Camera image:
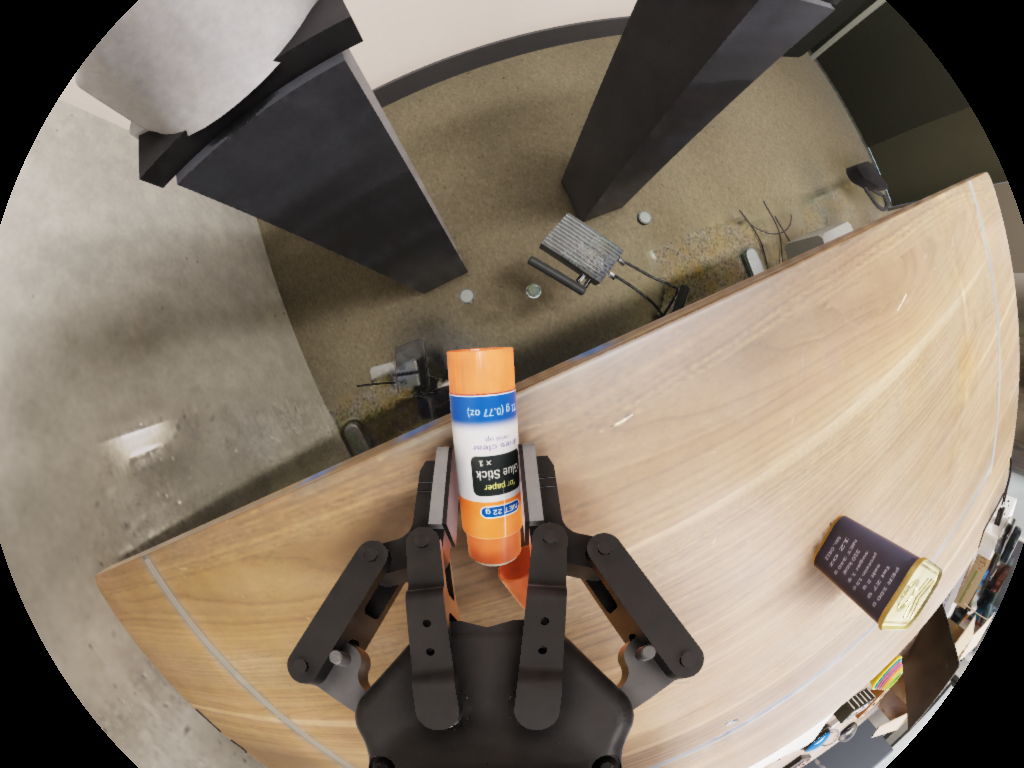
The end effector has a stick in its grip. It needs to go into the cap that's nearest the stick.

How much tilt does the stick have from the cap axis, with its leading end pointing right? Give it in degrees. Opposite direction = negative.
-25
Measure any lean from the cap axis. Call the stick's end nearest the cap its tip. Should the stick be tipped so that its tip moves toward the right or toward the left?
Its tip should move toward the right.
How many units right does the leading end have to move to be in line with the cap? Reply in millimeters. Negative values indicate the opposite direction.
8
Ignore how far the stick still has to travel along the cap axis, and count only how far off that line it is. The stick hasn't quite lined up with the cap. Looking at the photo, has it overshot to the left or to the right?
It has overshot to the left.
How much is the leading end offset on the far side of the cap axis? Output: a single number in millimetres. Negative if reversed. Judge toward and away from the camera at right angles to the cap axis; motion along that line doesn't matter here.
-5
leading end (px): (495, 553)
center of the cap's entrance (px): (521, 562)
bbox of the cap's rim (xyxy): [499, 545, 543, 579]
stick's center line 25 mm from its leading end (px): (491, 508)
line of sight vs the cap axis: 58°
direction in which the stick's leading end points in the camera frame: [0.05, 0.99, 0.13]
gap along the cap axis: 15 mm
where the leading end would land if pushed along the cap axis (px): (510, 575)
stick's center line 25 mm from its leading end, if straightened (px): (467, 514)
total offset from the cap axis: 10 mm
